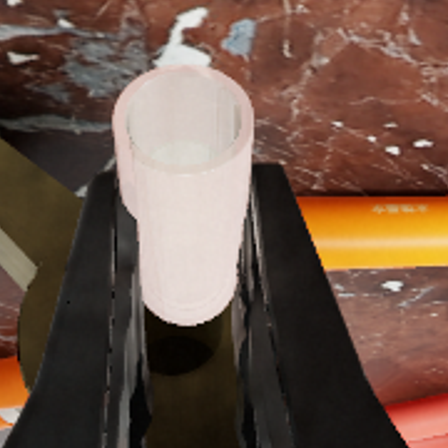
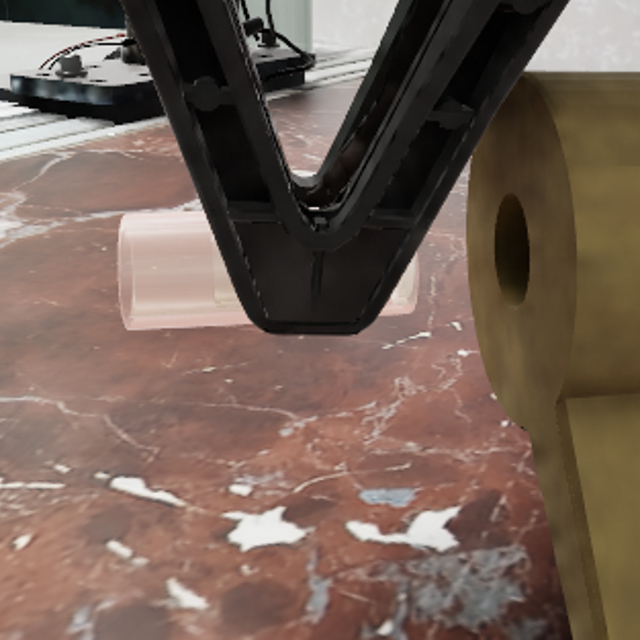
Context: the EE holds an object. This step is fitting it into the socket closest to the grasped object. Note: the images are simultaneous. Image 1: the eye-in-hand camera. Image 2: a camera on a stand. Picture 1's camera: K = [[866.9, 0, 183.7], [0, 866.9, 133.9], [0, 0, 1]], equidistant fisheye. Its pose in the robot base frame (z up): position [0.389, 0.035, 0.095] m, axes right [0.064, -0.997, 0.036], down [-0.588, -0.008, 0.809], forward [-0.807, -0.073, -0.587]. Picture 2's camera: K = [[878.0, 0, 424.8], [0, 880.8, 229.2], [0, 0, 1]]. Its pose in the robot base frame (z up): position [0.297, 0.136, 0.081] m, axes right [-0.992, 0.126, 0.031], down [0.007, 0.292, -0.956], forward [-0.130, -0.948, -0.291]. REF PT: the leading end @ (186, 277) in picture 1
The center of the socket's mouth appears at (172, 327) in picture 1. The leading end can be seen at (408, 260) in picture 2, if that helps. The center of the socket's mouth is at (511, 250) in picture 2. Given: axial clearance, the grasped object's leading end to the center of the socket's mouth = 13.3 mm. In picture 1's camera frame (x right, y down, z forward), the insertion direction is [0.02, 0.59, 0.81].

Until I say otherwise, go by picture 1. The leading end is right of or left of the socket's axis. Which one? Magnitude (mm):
Right, 2.5 mm

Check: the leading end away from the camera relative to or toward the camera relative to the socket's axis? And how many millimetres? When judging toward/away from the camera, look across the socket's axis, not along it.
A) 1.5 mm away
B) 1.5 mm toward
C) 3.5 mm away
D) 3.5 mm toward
A

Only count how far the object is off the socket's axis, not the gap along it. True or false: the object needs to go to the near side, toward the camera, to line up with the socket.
True
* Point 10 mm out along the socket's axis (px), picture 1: (169, 298)
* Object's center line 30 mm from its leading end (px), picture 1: (183, 149)
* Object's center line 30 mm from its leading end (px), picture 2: (173, 269)
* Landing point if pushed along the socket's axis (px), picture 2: (504, 256)
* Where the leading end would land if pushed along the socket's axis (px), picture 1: (188, 316)
